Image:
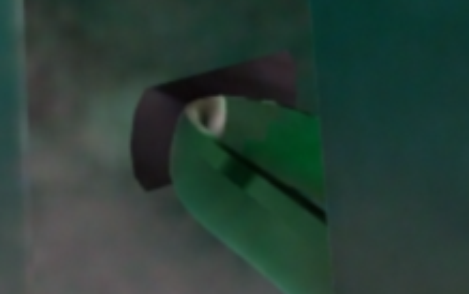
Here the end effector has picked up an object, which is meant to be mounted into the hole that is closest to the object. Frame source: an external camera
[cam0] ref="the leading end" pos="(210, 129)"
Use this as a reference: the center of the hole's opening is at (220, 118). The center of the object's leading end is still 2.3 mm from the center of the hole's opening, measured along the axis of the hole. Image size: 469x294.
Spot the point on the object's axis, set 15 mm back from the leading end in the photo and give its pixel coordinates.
(278, 175)

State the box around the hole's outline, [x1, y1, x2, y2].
[129, 53, 296, 188]

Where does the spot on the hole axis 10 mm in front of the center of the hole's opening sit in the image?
(280, 142)

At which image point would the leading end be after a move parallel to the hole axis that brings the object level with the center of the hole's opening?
(196, 124)

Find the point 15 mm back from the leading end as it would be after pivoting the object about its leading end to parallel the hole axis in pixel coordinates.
(305, 169)

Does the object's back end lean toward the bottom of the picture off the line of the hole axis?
Yes

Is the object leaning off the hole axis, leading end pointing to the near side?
No

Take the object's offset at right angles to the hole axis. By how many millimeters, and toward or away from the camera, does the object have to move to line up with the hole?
3.1 mm away from the camera.

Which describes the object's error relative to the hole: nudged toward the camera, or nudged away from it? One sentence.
It's nudged toward the camera.

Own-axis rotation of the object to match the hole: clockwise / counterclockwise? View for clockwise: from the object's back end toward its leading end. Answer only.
Counterclockwise

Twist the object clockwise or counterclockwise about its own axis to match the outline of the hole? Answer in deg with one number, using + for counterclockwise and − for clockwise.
8

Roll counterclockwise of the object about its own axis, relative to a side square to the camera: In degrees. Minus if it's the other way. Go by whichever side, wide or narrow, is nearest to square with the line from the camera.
32
